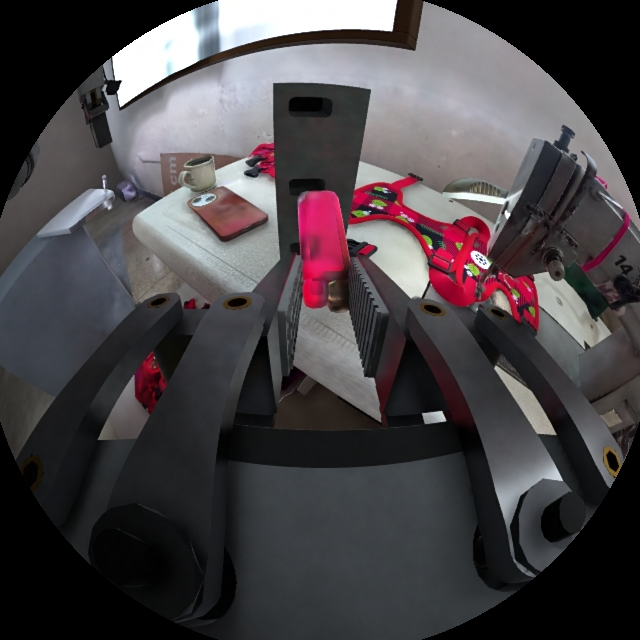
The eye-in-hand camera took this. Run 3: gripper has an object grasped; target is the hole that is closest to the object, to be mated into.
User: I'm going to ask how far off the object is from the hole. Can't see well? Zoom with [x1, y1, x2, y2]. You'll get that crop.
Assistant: [180, 130, 420, 370]
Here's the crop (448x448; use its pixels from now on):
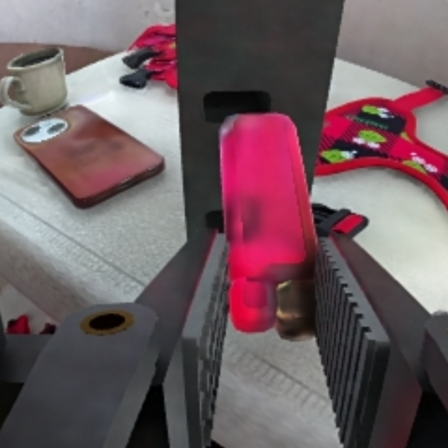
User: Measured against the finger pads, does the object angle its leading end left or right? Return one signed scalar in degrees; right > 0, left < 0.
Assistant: -6.3
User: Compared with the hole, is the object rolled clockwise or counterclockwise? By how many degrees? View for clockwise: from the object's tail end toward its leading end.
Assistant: Counterclockwise, 2.5°
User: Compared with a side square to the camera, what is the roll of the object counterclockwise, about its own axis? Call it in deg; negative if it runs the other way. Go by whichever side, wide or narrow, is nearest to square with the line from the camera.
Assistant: -7.7
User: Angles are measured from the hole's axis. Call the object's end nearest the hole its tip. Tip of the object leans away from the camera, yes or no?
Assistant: No
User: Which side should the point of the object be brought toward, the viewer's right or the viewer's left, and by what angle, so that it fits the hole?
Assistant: The viewer's left, 6.6°
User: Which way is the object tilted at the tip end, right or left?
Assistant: Right
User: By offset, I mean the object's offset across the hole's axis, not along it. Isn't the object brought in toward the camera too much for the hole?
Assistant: Yes
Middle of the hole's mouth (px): x=236, y=106
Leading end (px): x=255, y=122
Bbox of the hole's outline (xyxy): [202, 90, 271, 122]
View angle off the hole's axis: 25.5°
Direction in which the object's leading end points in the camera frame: [-0.09, -0.95, 0.29]
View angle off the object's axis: 42.4°
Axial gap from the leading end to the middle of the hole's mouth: 20.9 mm
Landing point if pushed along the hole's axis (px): x=247, y=97
